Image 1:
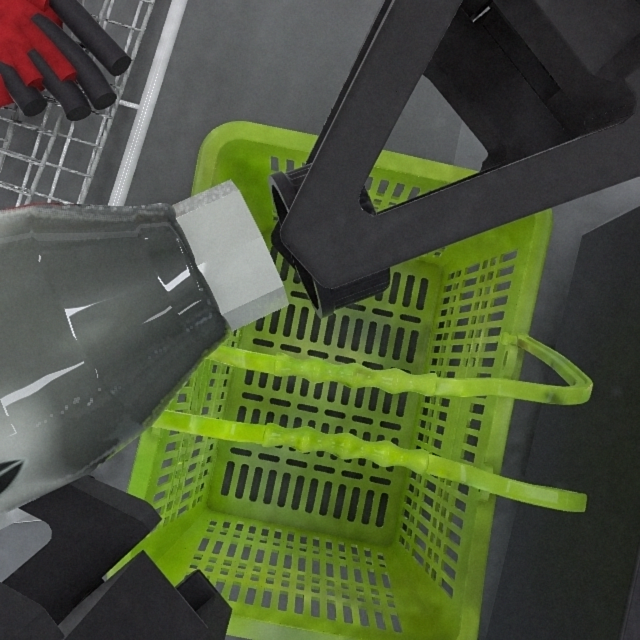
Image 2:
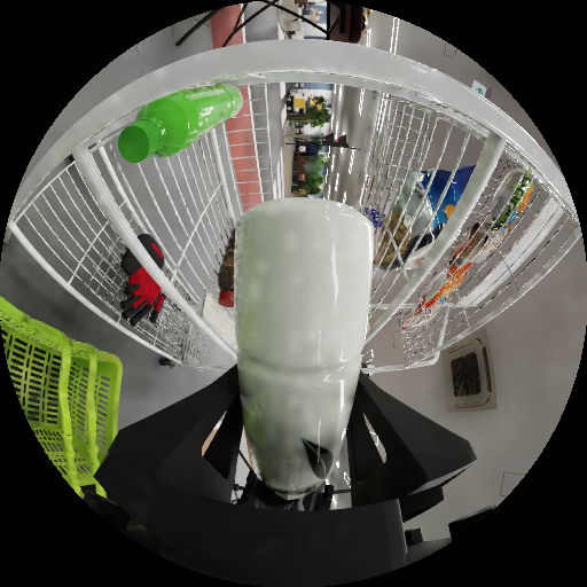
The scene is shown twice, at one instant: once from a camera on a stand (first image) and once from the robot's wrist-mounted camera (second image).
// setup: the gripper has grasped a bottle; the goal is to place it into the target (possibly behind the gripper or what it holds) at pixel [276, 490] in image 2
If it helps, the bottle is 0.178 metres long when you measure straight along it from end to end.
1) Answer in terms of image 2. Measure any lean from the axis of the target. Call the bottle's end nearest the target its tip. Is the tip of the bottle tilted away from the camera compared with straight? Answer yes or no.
yes
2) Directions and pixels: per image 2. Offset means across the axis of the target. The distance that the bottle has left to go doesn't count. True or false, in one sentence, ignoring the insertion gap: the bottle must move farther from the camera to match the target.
False, it must not move farther from the camera.
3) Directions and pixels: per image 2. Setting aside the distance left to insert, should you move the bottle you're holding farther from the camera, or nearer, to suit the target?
Nearer
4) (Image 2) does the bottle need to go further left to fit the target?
yes
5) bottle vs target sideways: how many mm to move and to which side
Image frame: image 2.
10.4 mm, left
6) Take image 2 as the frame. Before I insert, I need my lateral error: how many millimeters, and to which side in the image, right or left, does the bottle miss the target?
10.4 mm, right
